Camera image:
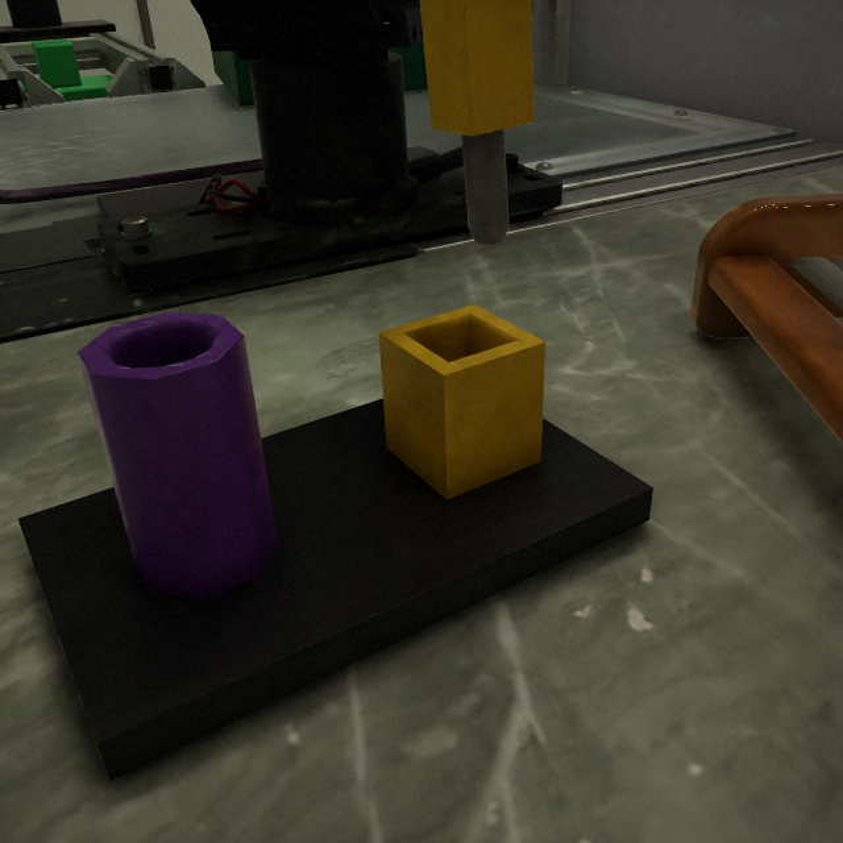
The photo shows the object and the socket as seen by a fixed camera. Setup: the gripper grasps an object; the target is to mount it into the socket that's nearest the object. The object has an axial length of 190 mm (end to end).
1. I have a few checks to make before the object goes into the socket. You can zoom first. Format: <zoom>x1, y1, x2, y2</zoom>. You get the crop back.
<zoom>330, 70, 720, 460</zoom>
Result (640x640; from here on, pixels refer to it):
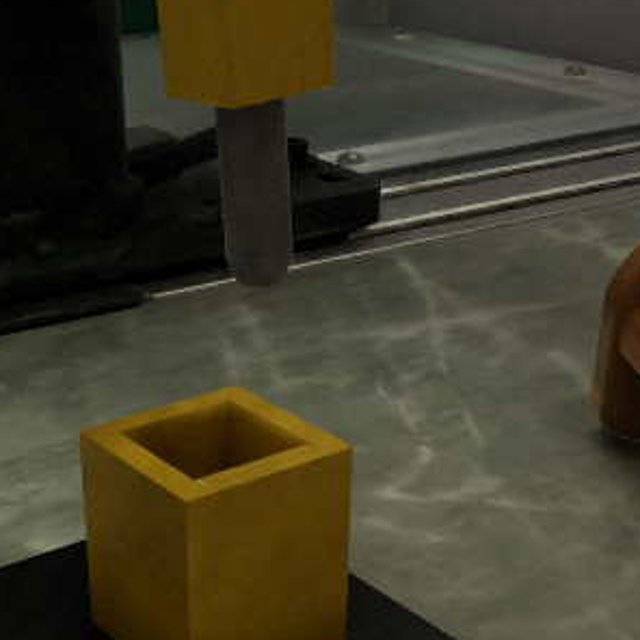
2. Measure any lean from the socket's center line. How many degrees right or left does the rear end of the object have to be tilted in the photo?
4° right.
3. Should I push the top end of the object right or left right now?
Right
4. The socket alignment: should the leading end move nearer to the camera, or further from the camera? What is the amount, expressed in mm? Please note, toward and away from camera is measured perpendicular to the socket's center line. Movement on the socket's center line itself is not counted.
Further, 2 mm
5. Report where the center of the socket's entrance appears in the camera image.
(212, 437)
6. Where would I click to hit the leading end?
(261, 281)
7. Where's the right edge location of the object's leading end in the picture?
(289, 278)
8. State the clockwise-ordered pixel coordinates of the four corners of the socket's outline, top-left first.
(124, 432), (228, 401), (304, 442), (195, 477)
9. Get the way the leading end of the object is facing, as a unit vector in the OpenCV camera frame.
[0.10, 0.87, 0.49]
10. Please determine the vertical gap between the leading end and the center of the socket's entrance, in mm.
22 mm
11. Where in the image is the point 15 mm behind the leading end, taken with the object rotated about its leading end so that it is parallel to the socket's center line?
(261, 154)
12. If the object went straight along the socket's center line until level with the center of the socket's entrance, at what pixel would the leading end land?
(261, 444)
